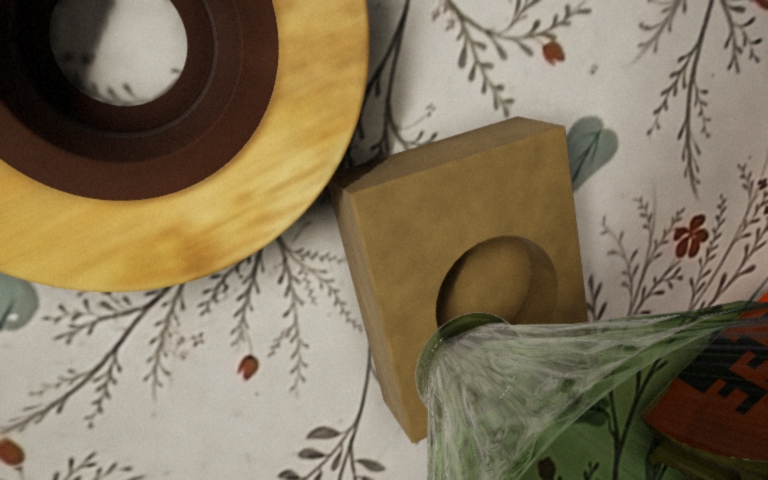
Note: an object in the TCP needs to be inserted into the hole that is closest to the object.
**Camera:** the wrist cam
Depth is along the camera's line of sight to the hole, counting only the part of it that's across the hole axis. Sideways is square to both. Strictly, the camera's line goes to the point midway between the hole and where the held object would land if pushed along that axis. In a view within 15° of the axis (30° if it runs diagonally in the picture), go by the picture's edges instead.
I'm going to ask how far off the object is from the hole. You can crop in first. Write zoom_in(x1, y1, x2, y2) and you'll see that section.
zoom_in(340, 140, 680, 480)
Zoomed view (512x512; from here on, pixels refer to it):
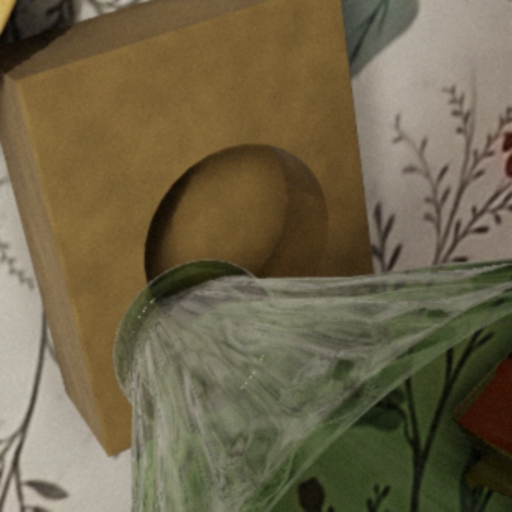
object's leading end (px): (193, 339)
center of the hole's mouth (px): (239, 243)
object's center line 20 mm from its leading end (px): (251, 398)
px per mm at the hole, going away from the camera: 4.7
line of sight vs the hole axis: 36.5°
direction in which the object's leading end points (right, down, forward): [-0.33, -0.27, 0.91]
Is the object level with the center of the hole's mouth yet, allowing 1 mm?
no
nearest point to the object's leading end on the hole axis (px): (254, 254)
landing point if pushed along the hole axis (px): (179, 326)
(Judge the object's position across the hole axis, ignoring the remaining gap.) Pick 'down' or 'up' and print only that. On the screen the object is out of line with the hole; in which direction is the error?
down
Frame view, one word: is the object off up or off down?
down
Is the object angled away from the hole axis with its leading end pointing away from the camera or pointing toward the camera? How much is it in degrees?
0.4° away
